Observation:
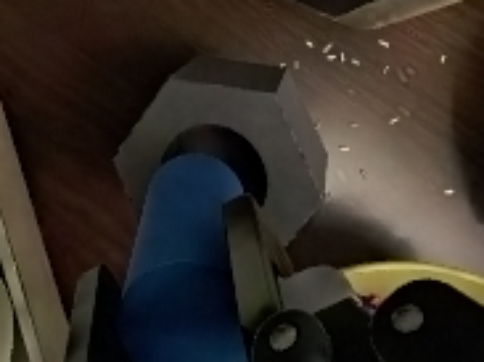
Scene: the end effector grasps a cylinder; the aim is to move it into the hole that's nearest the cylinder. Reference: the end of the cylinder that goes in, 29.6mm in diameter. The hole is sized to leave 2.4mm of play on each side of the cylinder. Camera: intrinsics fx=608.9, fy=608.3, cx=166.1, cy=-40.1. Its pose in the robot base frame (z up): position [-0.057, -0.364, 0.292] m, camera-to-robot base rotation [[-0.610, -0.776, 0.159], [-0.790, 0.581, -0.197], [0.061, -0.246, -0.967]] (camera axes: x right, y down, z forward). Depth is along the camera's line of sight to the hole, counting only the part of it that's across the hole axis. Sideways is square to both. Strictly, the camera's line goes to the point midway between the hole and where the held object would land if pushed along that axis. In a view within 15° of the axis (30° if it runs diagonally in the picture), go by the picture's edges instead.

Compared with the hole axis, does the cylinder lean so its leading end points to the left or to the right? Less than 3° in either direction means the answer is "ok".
left
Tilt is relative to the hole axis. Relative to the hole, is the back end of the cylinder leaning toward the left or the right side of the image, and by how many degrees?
Toward the right side, 11 degrees
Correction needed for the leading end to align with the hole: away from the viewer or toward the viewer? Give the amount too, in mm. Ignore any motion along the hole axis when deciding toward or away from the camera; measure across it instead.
5.4 mm toward
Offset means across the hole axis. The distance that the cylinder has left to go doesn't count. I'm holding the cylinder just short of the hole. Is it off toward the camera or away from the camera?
It's off away from the camera.
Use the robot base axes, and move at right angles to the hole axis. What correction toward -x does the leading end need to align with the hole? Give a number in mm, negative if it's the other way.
-1.0
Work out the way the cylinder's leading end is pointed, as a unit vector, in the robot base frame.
[0.16, -0.30, -0.94]
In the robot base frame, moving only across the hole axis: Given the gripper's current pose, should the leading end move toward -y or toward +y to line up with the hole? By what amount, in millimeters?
4.9 mm -y
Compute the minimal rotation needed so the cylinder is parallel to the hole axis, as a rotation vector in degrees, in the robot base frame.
[-8, 8, -4]
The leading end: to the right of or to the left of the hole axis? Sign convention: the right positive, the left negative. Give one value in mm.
-1.1
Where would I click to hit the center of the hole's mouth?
[212, 178]
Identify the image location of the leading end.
[195, 200]
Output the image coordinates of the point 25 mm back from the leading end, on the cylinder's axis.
[192, 243]
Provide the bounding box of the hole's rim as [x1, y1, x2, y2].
[159, 124, 267, 232]
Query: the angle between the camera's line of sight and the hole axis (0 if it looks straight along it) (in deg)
24
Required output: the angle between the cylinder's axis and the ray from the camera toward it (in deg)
25
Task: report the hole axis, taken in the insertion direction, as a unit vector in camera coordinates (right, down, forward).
[0.28, -0.02, 0.96]
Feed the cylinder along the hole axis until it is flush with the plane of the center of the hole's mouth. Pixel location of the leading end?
[201, 190]
